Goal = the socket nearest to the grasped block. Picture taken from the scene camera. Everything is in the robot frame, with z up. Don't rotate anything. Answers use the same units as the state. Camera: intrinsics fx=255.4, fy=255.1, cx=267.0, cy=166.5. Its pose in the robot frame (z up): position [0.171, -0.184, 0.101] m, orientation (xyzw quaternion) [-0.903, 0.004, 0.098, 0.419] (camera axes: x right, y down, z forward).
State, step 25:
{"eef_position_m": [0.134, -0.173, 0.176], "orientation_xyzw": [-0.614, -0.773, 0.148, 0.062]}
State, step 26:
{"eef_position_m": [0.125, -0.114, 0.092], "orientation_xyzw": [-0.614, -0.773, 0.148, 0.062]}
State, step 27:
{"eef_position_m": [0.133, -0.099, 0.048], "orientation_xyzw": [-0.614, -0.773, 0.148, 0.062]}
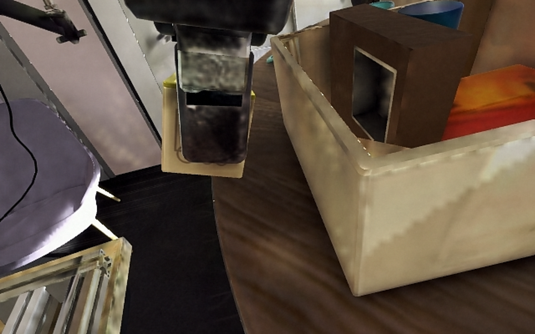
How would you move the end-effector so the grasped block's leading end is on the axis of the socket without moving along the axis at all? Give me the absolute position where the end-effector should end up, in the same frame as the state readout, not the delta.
[0.131, -0.090, 0.042]

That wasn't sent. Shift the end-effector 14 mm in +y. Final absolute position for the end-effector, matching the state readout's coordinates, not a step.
[0.133, -0.085, 0.048]

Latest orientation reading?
[-0.614, -0.773, 0.148, 0.062]
